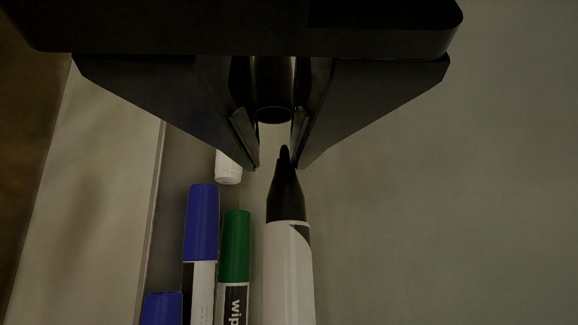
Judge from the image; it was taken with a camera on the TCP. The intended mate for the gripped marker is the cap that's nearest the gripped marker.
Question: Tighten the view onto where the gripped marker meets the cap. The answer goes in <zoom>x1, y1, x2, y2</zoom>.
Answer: <zoom>240, 100, 370, 230</zoom>
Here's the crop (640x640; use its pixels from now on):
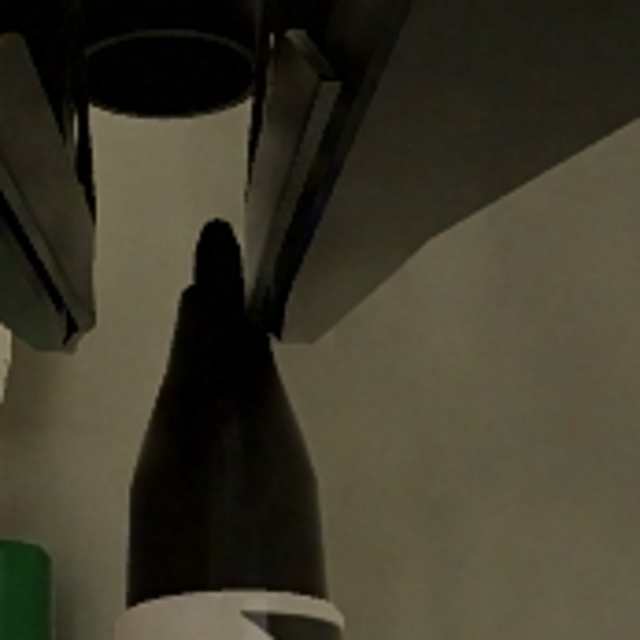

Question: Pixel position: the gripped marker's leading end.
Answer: (216, 217)

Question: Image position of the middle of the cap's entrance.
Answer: (165, 76)

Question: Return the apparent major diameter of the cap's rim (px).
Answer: 176

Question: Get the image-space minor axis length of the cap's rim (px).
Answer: 81

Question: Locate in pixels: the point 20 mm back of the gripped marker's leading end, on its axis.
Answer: (223, 436)

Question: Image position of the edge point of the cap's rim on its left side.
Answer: (77, 76)

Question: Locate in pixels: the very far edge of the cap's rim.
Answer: (167, 114)

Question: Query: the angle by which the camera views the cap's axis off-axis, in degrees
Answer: 63

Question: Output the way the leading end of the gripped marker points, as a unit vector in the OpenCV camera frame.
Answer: [-0.03, -0.91, 0.42]

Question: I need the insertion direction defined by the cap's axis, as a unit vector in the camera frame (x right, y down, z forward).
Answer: [-0.02, -0.95, 0.31]

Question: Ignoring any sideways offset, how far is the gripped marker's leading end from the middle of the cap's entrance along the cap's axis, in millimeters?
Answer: 11.9 mm

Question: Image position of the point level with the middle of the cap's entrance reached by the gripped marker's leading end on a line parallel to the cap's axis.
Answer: (214, 91)

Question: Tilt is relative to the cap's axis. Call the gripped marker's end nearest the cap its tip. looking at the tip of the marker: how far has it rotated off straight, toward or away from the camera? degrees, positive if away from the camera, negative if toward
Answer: +7°

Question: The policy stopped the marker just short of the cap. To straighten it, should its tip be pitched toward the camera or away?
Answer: Its tip should be pitched toward the camera.

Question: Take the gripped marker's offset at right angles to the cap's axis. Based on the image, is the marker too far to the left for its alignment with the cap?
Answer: No

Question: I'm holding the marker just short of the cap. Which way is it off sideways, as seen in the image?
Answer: Right.

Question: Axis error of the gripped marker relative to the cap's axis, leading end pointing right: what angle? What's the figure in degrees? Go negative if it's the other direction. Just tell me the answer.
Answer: 0

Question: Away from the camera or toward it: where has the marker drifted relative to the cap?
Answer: Away from it

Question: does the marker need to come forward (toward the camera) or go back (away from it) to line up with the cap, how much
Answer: forward, 3.1 mm
